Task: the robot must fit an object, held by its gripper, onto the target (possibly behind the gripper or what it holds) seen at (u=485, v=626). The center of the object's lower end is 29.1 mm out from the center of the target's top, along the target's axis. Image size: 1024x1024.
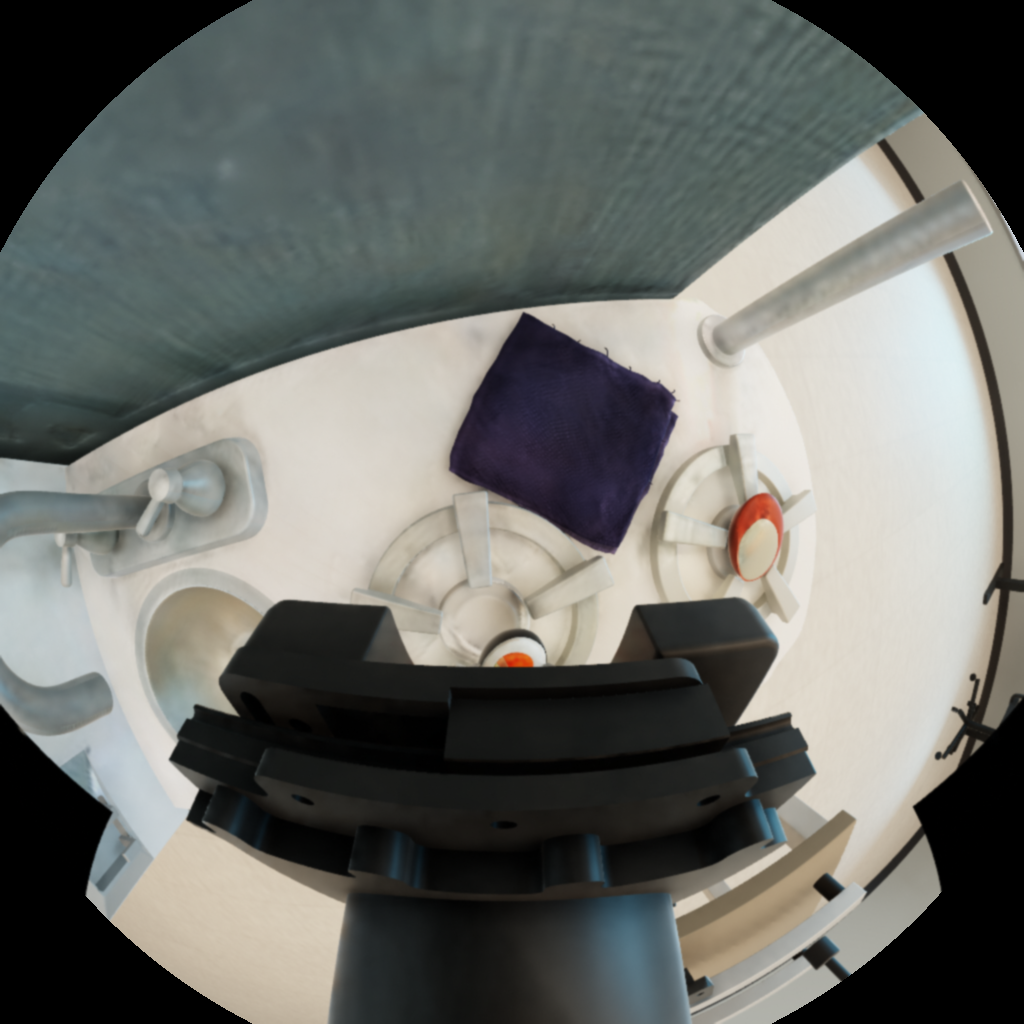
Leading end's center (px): [510, 662]
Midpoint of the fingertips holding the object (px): [509, 671]
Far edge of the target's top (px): [495, 655]
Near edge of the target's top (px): [474, 595]
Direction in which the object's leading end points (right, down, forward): [-0.09, 0.16, 0.98]
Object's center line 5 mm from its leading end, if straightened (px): [511, 666]
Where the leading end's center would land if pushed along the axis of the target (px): [502, 641]

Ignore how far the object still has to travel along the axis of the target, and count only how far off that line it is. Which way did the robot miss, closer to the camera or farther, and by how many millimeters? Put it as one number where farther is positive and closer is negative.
+11.3 mm

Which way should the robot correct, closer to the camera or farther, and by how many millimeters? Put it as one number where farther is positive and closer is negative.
-11.3 mm

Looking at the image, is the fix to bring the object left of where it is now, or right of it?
The fix is to bring it left.

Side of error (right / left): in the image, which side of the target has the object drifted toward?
Right

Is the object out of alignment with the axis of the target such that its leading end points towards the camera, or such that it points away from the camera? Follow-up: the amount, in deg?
10 degrees away
